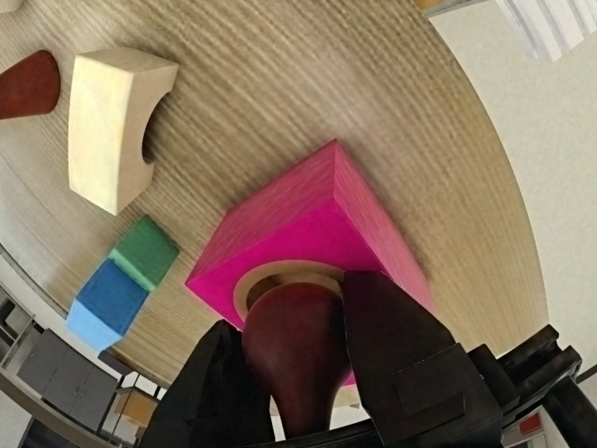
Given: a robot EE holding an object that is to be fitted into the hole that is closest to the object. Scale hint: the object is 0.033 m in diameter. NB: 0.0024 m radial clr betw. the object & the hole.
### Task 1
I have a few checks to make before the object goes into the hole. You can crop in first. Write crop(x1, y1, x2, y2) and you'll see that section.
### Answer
crop(140, 158, 430, 448)
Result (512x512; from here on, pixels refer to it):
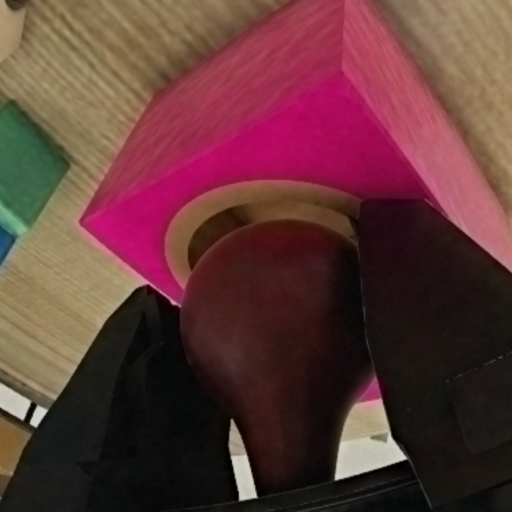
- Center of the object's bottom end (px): [283, 282]
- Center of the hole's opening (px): [289, 274]
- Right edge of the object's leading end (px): [367, 285]
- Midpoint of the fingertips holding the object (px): [286, 301]
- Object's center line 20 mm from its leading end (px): [288, 376]
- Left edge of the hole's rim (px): [187, 257]
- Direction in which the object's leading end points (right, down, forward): [-0.03, -0.41, 0.91]
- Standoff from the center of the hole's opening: 4 mm
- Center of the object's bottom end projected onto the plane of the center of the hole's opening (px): [286, 263]
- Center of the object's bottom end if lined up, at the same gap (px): [286, 293]
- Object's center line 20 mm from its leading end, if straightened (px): [266, 387]
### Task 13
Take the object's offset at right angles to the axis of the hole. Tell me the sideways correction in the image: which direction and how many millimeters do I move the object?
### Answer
Right, 1 mm
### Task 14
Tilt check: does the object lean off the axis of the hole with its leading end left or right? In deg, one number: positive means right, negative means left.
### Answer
-8
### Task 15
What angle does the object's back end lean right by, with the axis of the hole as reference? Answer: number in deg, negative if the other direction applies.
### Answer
8
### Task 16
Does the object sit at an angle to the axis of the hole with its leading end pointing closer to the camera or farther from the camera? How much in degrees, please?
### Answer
12° farther
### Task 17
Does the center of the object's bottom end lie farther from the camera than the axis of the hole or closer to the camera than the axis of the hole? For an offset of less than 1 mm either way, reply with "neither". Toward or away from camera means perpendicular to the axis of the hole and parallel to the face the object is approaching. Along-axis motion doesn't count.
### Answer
Closer
